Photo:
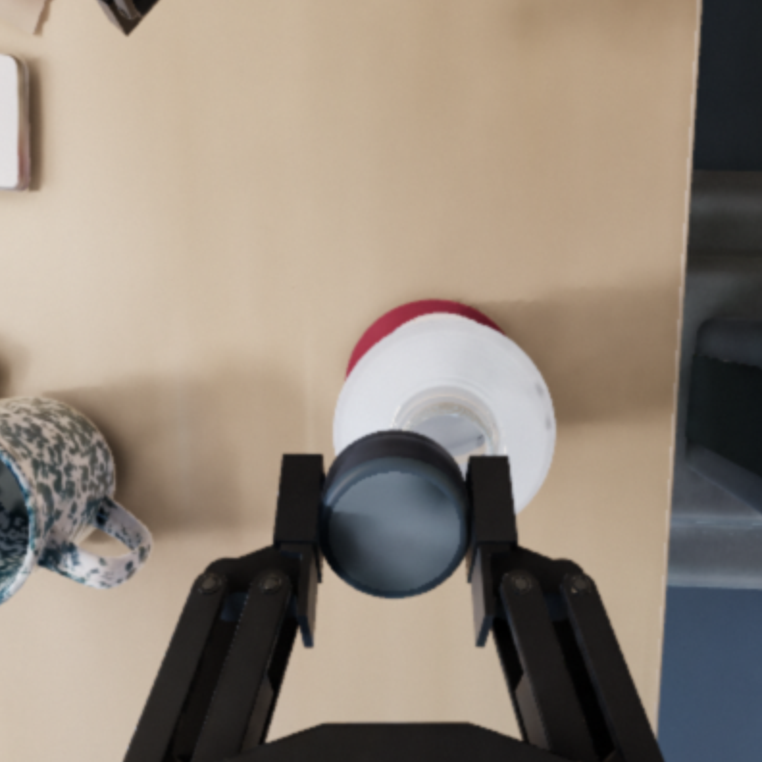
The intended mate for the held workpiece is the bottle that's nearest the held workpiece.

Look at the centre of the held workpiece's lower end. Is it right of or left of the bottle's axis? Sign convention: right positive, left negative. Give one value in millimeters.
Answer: -11.3
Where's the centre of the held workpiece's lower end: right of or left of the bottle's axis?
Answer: left
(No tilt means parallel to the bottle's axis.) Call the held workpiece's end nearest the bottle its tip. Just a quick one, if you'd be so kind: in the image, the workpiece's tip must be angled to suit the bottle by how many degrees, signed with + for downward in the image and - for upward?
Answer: +8°
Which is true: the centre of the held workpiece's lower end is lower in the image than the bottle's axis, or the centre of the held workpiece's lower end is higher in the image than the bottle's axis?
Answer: lower
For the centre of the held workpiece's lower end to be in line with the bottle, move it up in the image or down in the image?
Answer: up
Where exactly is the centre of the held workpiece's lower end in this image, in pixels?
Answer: (394, 496)
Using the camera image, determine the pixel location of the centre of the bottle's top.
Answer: (445, 459)
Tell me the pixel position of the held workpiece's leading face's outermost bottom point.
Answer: (394, 560)
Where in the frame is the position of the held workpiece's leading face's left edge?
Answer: (322, 497)
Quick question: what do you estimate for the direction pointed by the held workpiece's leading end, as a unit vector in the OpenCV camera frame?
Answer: [-0.02, -0.31, 0.95]
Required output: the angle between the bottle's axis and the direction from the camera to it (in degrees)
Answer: 12
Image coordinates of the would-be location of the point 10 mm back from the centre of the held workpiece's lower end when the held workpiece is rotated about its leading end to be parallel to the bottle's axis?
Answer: (391, 509)
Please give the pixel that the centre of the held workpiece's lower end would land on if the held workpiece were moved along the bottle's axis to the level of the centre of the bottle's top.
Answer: (400, 470)
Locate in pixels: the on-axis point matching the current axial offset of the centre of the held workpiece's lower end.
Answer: (447, 484)
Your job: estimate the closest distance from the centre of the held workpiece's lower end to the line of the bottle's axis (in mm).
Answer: 11.7
